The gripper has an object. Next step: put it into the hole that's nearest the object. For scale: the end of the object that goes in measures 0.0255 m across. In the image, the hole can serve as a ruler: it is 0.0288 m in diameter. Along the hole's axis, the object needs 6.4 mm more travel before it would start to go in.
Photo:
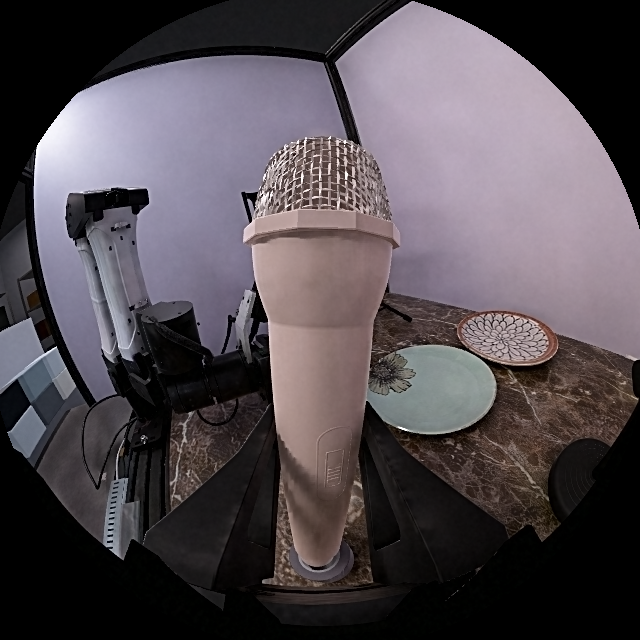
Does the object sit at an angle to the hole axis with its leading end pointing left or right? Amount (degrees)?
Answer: 12° left
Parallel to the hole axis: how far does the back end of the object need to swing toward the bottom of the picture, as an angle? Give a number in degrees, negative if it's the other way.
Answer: 12
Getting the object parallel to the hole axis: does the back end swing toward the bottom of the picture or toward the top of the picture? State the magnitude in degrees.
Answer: 12° down
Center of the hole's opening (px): [318, 554]
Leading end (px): [316, 553]
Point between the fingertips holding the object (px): [318, 414]
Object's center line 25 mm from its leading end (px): [317, 541]
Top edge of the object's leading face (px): [317, 540]
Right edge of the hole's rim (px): [337, 553]
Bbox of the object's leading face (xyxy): [299, 540, 333, 567]
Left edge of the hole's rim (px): [300, 554]
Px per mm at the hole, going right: 1.3
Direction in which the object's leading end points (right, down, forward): [-0.01, 0.99, 0.16]
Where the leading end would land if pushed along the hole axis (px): [318, 554]
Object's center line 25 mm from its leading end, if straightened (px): [308, 548]
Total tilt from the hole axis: 17°
